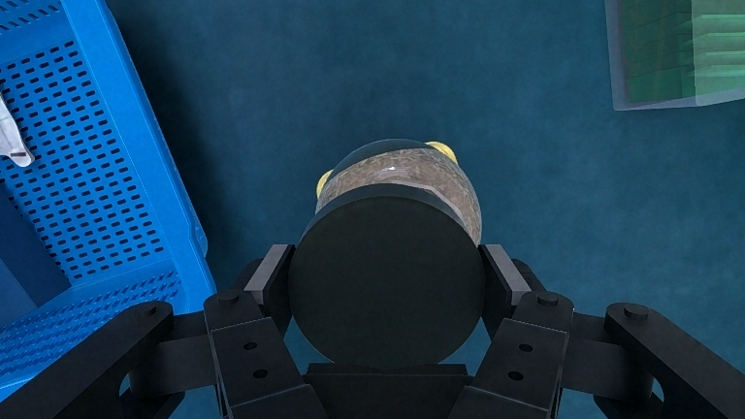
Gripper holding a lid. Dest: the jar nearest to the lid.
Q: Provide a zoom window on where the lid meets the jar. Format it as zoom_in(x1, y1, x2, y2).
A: zoom_in(210, 69, 560, 419)
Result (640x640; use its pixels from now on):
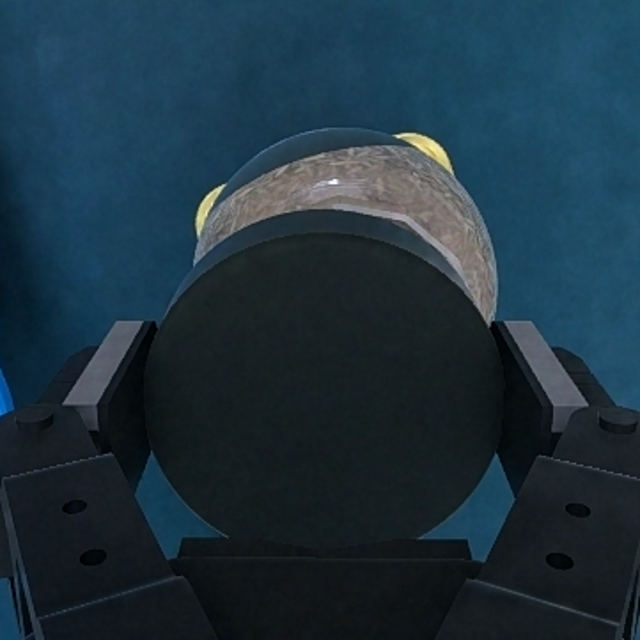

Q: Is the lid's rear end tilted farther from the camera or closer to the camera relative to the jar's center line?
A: Farther

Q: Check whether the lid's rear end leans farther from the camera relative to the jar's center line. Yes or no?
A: Yes

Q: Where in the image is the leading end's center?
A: (322, 364)

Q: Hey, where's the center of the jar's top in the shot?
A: (349, 331)

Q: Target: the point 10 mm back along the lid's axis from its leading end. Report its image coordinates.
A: (322, 387)

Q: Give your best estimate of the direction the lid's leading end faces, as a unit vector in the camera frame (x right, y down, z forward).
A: [0.02, -0.30, 0.95]

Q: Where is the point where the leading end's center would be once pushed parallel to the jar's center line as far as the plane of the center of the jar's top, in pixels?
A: (322, 334)

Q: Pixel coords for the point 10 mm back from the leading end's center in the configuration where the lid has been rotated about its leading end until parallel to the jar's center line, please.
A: (322, 380)

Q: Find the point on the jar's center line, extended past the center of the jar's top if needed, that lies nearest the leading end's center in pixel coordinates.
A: (353, 360)
